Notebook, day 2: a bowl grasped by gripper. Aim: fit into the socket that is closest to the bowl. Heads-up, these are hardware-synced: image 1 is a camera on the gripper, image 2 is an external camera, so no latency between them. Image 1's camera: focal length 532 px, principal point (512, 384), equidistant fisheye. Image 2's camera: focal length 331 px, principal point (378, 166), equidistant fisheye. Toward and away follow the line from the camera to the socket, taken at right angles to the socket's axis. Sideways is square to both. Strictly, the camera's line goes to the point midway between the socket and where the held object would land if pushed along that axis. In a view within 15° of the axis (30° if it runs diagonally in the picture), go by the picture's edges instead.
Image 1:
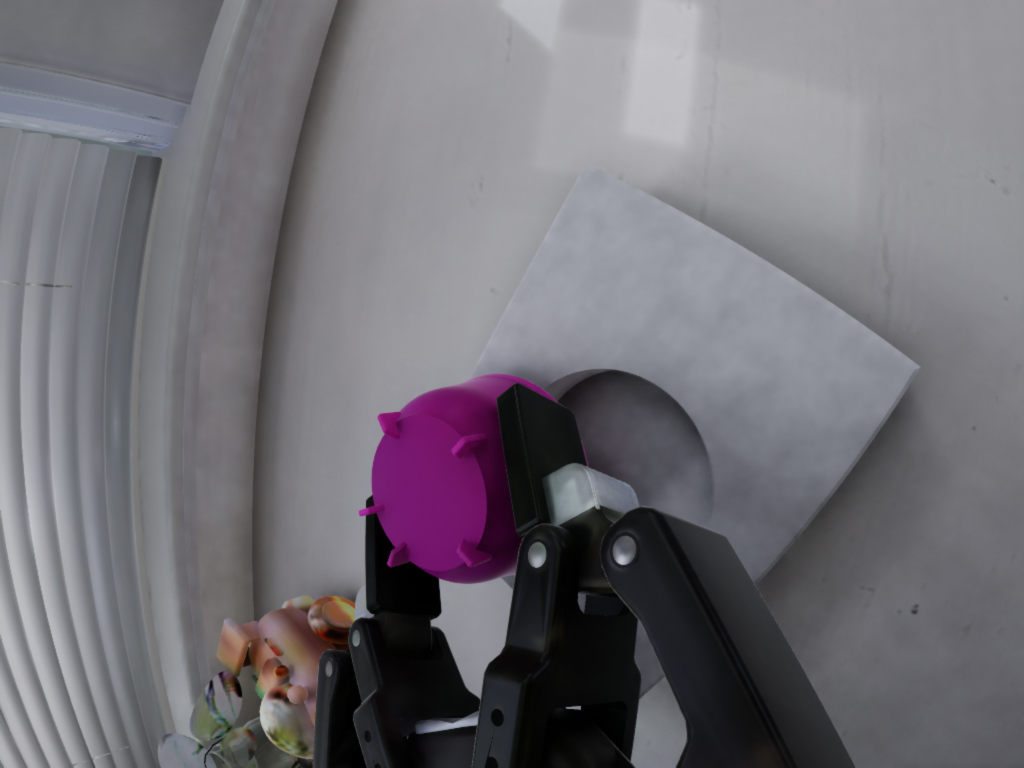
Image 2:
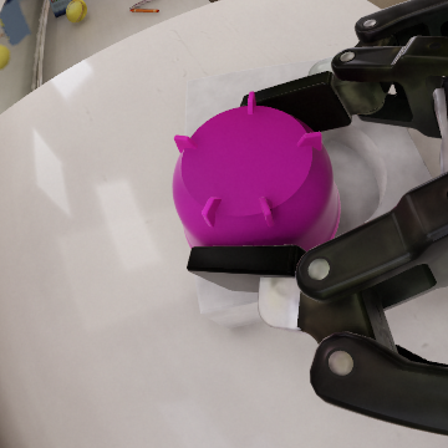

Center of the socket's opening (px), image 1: (599, 484)
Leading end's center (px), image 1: (498, 476)
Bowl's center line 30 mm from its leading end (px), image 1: (427, 493)
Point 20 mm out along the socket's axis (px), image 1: (565, 499)
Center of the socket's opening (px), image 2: (312, 169)
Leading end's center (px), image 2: (259, 206)
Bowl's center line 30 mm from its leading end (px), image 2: (245, 157)
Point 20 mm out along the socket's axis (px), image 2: (312, 139)
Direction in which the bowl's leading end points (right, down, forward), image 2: [-0.16, 0.57, 0.80]
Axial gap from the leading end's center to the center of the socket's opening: 7.3 mm
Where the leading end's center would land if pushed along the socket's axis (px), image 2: (262, 215)
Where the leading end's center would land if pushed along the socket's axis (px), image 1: (512, 472)
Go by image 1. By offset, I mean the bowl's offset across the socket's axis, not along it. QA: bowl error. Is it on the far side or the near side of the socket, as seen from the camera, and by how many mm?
Far side, 26.7 mm
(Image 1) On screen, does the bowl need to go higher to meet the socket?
No
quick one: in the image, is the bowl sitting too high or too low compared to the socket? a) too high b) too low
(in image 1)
a
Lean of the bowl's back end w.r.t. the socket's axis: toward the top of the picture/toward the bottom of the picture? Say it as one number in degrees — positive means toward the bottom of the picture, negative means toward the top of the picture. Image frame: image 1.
-1
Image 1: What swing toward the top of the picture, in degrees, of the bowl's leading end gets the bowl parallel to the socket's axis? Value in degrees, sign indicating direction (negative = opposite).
1
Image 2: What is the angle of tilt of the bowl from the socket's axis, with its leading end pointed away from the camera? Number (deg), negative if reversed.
0
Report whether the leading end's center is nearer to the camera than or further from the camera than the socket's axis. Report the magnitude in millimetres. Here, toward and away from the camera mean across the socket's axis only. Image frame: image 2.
Nearer, 18.7 mm
